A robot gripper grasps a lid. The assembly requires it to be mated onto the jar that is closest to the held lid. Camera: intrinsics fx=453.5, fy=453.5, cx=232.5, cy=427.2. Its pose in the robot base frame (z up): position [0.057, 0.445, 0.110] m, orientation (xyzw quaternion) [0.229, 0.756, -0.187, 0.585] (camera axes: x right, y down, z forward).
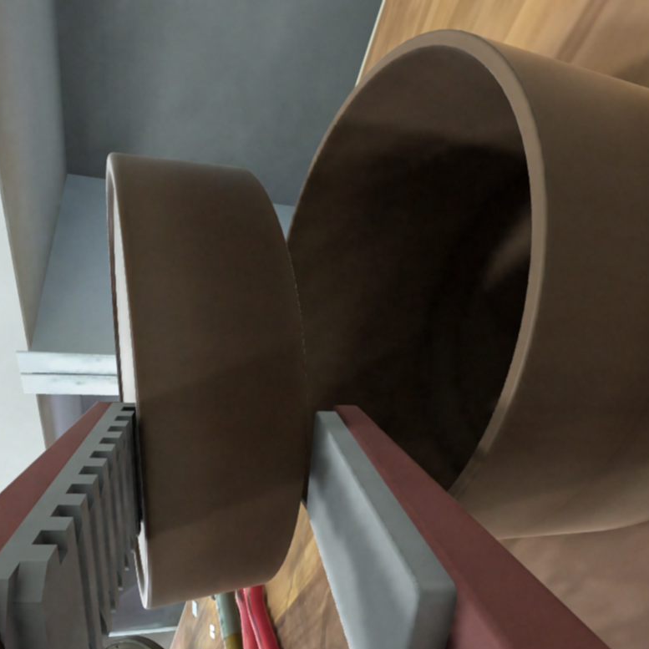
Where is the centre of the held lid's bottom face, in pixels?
(226, 386)

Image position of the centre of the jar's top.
(342, 319)

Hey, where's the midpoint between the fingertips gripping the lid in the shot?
(226, 461)

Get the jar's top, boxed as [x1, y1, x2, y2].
[270, 27, 542, 548]

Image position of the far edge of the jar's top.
(270, 328)

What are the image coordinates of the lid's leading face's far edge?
(191, 375)

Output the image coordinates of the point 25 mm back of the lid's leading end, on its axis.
(126, 392)

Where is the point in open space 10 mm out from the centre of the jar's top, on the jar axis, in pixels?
(299, 316)

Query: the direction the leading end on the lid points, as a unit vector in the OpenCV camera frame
[0.96, -0.08, 0.26]

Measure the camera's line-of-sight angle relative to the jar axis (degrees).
63°

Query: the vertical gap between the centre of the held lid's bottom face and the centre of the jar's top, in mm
20 mm

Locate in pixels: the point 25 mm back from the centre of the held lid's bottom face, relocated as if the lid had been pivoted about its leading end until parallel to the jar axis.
(125, 382)

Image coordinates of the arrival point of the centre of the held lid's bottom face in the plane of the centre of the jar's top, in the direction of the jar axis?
(300, 389)

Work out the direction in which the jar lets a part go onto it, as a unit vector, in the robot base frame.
[0.00, 0.00, -1.00]

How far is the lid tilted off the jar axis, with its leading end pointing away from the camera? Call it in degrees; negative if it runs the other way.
+2

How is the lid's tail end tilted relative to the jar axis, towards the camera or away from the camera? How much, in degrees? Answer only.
Towards, 2°

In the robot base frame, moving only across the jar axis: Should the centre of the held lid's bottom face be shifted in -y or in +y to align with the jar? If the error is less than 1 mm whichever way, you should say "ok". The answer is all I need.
+y

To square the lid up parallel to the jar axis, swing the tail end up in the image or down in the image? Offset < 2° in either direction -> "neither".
Up

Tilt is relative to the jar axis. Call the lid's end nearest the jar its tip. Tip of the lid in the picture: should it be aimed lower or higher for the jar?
lower

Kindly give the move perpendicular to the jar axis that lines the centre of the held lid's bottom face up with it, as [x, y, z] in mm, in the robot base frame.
[-26.4, 2.0, 0.0]

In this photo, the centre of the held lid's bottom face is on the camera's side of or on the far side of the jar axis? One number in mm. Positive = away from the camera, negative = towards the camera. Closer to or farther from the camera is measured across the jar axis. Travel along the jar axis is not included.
+20

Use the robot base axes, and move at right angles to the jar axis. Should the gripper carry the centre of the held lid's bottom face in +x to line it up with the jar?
No

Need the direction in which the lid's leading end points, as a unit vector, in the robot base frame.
[-0.04, -0.09, -1.00]

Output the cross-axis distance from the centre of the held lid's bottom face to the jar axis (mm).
26 mm
